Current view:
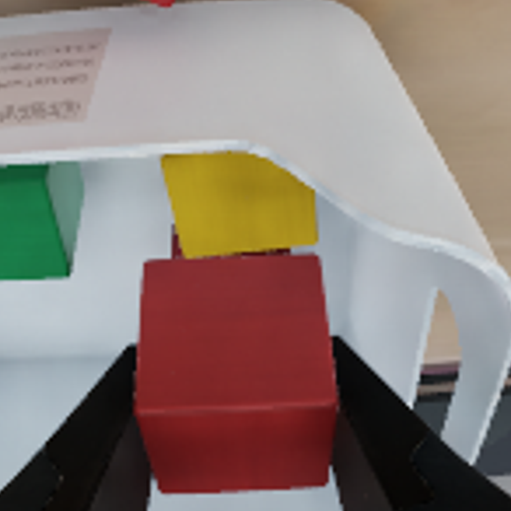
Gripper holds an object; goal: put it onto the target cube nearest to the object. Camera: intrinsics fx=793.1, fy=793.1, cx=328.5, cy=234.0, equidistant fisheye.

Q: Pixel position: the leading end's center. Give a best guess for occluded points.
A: (234, 307)

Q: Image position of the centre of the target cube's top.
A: (243, 204)

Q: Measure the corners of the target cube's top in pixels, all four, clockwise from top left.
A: (156, 156), (312, 139), (320, 247), (183, 261)

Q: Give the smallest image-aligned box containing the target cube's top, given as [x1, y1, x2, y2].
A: [156, 139, 320, 261]

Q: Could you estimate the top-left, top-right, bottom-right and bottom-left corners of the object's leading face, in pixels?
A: (141, 256), (320, 249), (313, 350), (161, 357)

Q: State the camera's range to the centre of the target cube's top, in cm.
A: 16.3 cm

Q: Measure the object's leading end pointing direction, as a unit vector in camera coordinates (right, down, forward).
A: [-0.10, -0.73, 0.67]

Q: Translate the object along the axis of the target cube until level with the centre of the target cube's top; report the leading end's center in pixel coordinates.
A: (231, 204)

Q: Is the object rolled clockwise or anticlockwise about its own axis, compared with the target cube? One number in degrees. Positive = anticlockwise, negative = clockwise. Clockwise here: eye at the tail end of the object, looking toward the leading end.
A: -5

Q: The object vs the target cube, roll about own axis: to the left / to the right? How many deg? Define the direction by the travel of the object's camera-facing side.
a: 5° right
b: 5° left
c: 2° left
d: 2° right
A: a
